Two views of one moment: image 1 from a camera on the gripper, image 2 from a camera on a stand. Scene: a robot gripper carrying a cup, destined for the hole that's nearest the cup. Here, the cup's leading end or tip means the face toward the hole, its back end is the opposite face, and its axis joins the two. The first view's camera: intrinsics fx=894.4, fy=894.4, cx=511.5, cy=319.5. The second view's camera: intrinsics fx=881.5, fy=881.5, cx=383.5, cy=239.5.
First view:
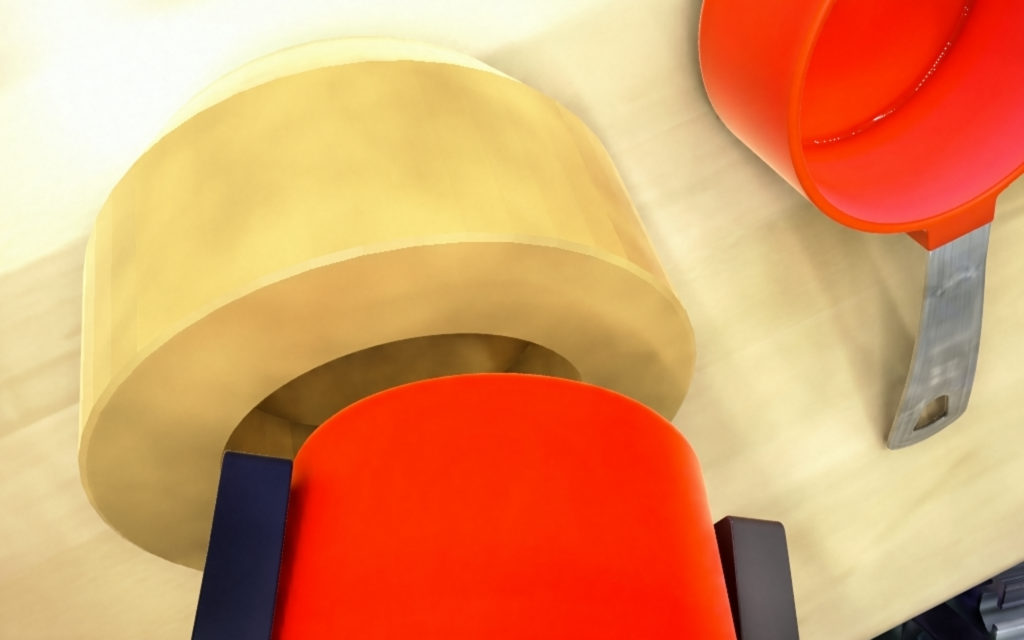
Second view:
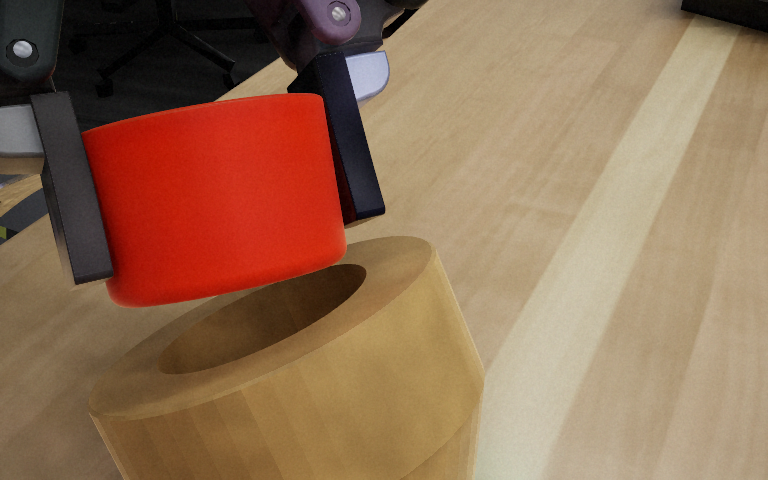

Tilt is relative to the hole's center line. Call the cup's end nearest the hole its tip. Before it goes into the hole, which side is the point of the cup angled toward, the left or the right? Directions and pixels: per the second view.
It's angled toward the left.
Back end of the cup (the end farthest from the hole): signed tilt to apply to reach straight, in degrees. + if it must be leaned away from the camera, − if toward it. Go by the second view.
-7°
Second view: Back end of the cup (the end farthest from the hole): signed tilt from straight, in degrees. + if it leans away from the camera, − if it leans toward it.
7°
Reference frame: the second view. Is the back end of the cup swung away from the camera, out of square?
Yes
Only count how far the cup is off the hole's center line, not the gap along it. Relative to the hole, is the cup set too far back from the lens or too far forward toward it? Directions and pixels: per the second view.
Too far forward toward the lens, 14 mm.
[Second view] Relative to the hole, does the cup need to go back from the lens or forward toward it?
Back from the lens, 14 mm.
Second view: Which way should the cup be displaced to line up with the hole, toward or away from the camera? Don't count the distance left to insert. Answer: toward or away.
away
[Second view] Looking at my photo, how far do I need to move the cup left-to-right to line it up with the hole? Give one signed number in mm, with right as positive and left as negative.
+3 mm
